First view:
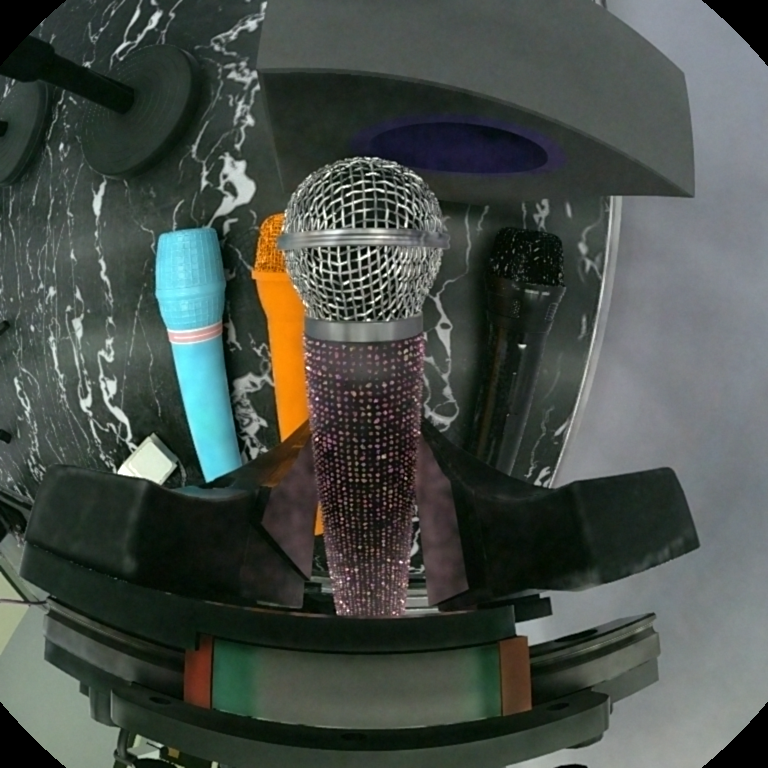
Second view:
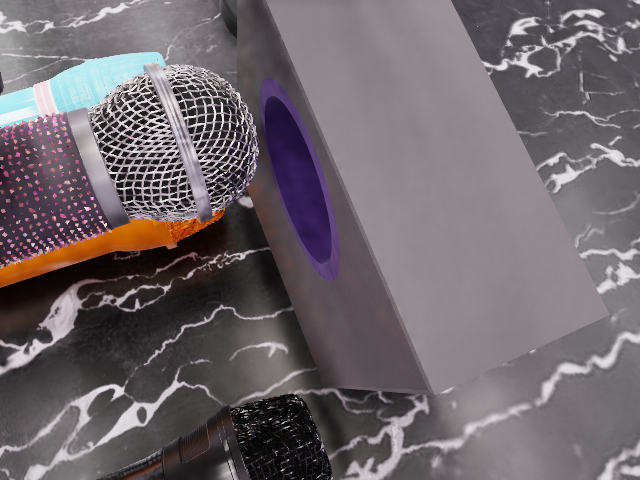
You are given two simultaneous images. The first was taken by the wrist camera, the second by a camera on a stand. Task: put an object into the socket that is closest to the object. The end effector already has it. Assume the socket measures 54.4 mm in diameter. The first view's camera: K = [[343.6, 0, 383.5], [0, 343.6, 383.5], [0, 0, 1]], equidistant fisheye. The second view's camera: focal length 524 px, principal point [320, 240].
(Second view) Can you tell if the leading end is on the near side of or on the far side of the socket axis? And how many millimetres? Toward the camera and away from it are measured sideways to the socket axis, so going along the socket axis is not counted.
17.6 mm to the far side
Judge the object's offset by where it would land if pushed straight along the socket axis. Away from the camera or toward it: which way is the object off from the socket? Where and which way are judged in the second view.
away
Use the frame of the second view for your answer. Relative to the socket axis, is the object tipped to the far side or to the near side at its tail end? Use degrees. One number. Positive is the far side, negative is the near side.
-1.4
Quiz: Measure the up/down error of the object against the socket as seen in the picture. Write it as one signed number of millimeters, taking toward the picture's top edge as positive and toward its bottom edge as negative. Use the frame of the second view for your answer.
+22.2 mm
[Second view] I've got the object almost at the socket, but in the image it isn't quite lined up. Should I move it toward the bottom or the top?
bottom
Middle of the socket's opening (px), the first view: [457, 153]
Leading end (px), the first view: [363, 160]
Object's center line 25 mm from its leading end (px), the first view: [362, 238]
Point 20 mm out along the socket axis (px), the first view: [455, 214]
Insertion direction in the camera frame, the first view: [0.03, -0.92, -0.39]
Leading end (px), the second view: [252, 123]
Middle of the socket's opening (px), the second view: [295, 183]
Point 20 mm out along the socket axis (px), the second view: [234, 202]
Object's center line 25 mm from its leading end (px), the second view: [180, 145]
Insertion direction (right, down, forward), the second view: [0.91, -0.33, 0.24]
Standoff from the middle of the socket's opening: 3.9 mm
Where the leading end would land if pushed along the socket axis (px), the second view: [263, 120]
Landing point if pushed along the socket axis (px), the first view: [363, 148]
